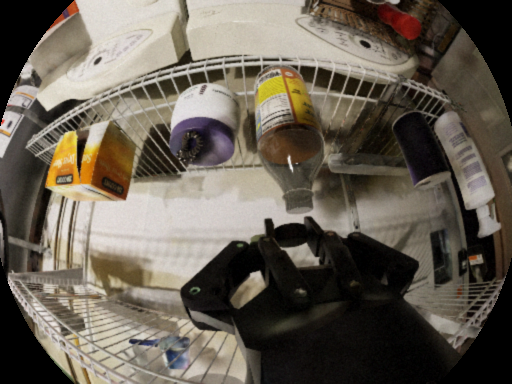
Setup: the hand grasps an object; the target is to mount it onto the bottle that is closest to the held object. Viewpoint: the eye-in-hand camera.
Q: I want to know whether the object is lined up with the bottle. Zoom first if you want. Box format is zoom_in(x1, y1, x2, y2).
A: zoom_in(240, 160, 340, 260)
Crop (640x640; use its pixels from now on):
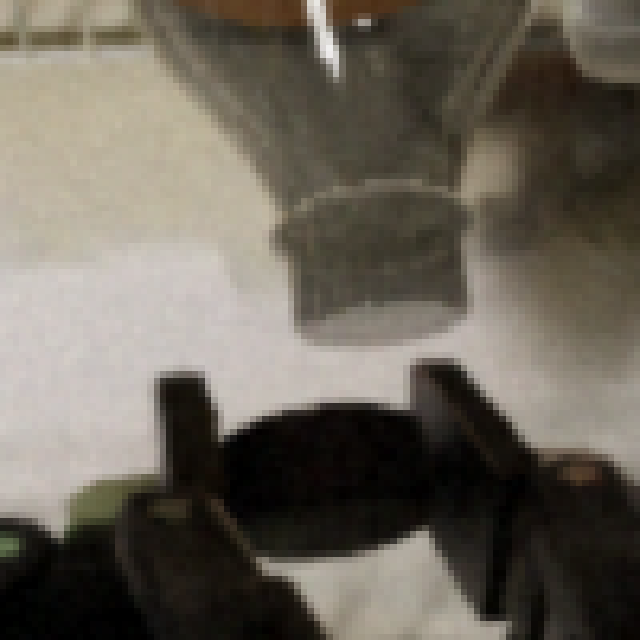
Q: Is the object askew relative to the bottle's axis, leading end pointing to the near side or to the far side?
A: Far side
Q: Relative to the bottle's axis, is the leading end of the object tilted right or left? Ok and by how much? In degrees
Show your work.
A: Leading end at (318, 446)
10 mm back along its center line: (327, 513)
If it were straight, that would be at (323, 516)
The difference has a component of 4.6 px right
At about 7.28 px/mm, that's 4.6 / 7.28 = 0.6 mm
Its rear end leans asin(0.6 / 10) = 3° that way, so its leading end points left
Answer: 3 deg left
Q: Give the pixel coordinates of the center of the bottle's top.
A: (382, 327)
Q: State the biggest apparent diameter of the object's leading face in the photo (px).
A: 215
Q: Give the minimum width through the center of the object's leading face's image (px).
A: 78
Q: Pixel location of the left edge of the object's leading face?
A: (212, 460)
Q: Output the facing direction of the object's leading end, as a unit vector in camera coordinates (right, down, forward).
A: [-0.04, -0.83, 0.56]
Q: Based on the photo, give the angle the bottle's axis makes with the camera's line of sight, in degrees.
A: 75
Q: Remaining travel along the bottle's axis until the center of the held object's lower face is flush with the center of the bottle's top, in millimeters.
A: 14.5 mm
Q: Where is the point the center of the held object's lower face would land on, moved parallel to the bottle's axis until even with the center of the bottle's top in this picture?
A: (311, 346)
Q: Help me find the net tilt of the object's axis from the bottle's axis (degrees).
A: 12
